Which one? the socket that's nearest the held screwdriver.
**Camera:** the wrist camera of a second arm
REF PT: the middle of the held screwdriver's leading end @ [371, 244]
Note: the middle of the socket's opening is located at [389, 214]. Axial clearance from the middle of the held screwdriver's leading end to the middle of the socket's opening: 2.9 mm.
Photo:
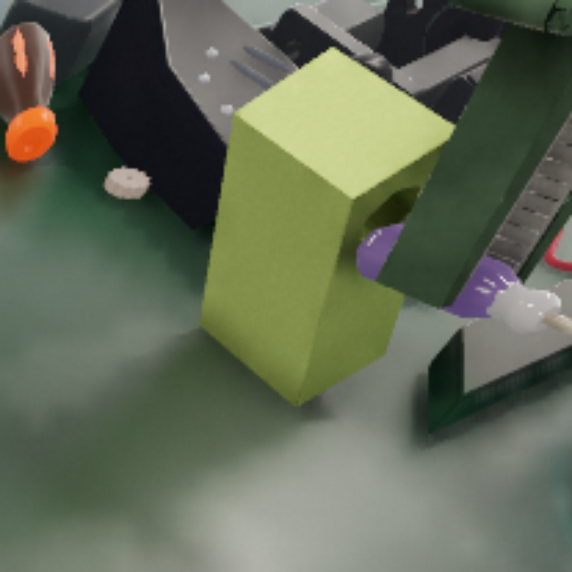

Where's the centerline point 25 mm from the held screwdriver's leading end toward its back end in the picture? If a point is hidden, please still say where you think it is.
[438, 272]

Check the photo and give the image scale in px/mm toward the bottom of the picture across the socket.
4.5

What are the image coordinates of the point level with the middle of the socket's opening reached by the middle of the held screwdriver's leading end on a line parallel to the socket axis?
[365, 239]

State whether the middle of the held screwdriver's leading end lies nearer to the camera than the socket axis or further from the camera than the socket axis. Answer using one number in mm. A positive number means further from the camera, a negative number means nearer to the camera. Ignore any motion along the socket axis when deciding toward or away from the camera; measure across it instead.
0.7

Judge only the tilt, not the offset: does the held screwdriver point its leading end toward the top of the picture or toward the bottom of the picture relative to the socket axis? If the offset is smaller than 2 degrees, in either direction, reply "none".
down

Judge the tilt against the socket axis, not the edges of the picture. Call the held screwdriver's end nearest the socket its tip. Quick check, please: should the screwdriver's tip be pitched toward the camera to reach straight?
Yes

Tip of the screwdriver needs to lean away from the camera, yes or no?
No
